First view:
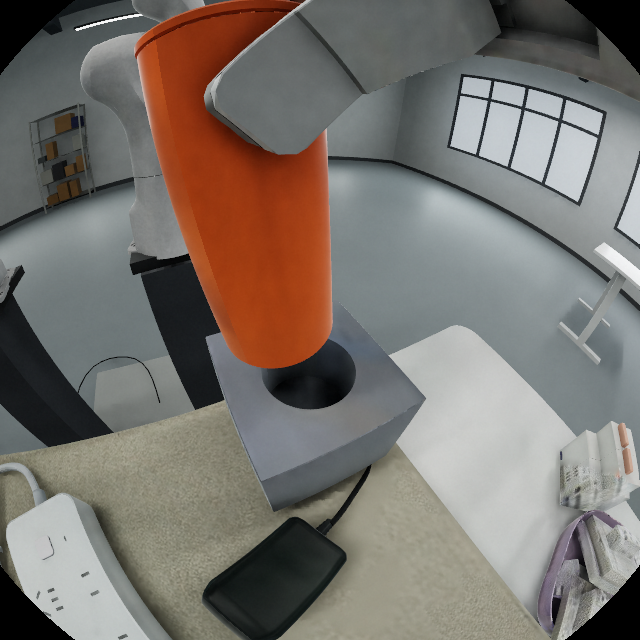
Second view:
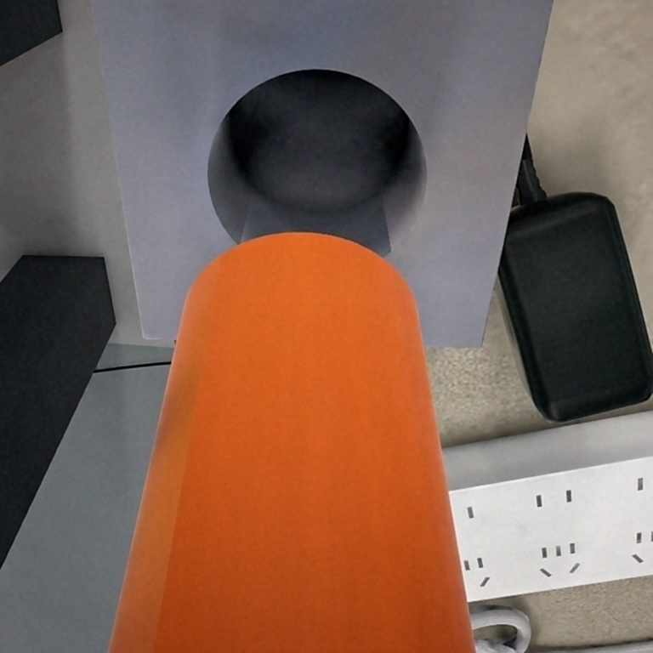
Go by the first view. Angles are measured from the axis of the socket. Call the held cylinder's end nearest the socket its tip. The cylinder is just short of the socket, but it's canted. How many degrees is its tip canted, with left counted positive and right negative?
-8°

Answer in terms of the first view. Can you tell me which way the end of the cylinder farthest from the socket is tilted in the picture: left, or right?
Left

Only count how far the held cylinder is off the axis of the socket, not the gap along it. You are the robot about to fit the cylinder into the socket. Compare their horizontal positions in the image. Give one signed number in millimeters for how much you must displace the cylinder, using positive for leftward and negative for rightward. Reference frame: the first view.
-15.0 mm

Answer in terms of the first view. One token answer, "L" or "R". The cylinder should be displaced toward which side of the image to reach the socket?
R

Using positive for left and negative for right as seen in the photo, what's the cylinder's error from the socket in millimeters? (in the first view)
+15.0 mm

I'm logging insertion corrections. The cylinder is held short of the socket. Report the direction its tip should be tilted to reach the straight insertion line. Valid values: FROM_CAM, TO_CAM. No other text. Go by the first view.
TO_CAM

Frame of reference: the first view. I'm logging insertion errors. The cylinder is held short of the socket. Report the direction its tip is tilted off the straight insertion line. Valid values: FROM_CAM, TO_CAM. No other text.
FROM_CAM

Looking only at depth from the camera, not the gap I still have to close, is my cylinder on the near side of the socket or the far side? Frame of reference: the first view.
It's on the near side.

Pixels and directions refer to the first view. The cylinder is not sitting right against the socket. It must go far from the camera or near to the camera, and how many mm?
Far from the camera, by 4.8 mm.
